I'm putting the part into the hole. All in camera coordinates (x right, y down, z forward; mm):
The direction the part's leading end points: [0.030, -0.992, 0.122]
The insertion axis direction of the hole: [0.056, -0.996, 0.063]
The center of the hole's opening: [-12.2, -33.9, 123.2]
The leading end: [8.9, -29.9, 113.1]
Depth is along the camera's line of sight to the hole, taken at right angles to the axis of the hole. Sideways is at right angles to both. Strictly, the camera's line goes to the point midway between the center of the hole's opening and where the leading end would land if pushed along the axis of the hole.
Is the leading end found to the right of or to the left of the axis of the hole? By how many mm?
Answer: Right, 21 mm
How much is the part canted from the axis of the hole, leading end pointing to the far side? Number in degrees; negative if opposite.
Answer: 3
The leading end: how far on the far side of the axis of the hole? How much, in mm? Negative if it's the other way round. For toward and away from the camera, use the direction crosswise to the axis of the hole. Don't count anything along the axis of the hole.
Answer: -10
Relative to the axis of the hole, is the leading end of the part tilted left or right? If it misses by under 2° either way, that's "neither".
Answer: neither
